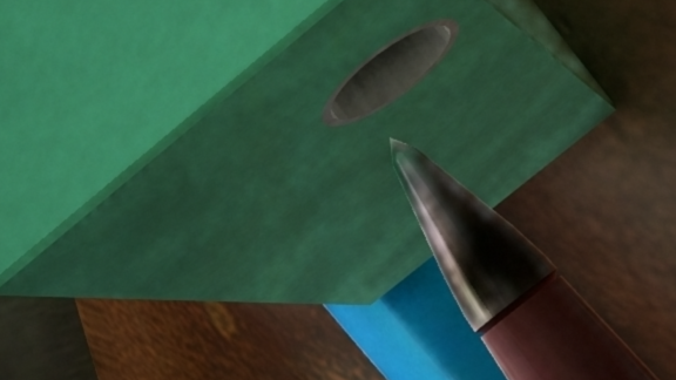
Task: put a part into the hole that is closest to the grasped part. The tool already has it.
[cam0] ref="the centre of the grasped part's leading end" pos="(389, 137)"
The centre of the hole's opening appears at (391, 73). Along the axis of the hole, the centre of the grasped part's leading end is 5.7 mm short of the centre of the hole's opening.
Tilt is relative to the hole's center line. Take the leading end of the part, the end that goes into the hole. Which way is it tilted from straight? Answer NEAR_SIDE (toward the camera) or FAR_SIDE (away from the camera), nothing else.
NEAR_SIDE
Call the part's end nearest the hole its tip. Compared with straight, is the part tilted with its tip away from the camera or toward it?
It's tilted with its tip toward the camera.
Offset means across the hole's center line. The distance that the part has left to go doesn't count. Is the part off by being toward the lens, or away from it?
Toward the lens, 4.7 mm.
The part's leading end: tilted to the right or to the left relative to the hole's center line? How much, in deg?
1° left
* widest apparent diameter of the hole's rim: 146 px
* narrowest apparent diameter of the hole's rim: 44 px
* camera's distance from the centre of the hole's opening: 13.1 cm
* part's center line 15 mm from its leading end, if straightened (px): (500, 287)
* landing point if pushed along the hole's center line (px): (349, 82)
